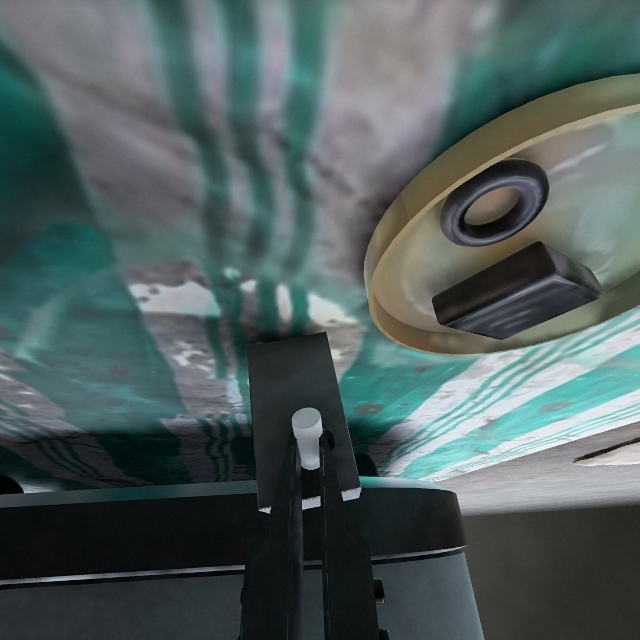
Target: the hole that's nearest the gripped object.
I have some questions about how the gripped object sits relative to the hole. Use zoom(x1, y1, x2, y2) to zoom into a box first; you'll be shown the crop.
zoom(260, 400, 380, 520)
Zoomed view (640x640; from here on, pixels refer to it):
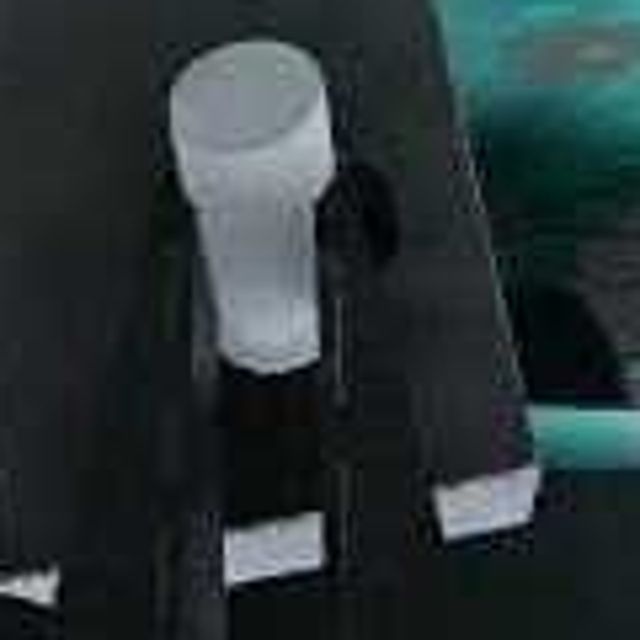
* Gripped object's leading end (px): (281, 315)
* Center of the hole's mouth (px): (321, 222)
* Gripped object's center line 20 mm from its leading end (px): (232, 116)
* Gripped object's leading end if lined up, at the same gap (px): (311, 188)
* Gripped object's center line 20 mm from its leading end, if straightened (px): (251, 249)
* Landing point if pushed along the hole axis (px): (293, 343)
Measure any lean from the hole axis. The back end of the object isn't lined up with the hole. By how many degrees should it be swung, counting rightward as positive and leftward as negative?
+4°
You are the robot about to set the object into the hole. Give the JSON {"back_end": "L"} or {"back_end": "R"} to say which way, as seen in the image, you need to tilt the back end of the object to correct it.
{"back_end": "R"}
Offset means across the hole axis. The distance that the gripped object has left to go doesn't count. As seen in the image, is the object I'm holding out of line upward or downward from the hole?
downward
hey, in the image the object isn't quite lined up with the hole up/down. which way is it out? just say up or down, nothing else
down
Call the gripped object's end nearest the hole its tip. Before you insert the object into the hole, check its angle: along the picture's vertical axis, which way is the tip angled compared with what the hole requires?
Down
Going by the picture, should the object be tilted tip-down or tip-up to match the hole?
tip-up
